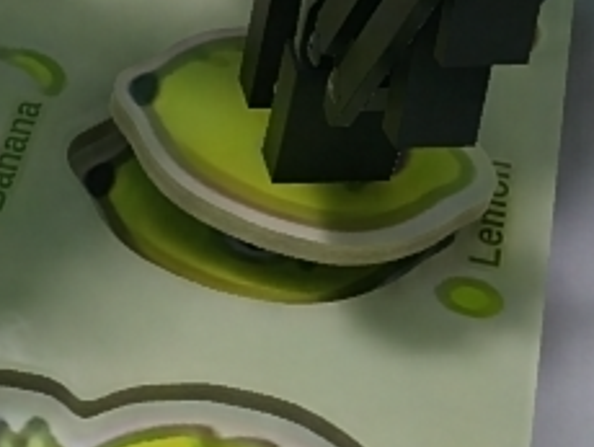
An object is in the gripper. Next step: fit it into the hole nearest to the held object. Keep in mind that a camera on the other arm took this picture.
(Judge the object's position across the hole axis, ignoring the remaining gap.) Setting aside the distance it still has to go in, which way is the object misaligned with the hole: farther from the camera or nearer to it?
Farther
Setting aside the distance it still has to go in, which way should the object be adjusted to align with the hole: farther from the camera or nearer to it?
Nearer
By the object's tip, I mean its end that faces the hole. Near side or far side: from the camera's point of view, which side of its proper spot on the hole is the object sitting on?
Far side
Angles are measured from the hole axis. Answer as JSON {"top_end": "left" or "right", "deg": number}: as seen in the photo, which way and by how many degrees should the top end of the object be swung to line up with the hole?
{"top_end": "left", "deg": 5}
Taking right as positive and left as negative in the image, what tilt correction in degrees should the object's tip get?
5°
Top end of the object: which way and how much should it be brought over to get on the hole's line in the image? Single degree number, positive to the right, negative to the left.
-5°
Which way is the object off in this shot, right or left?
It's off to the right.
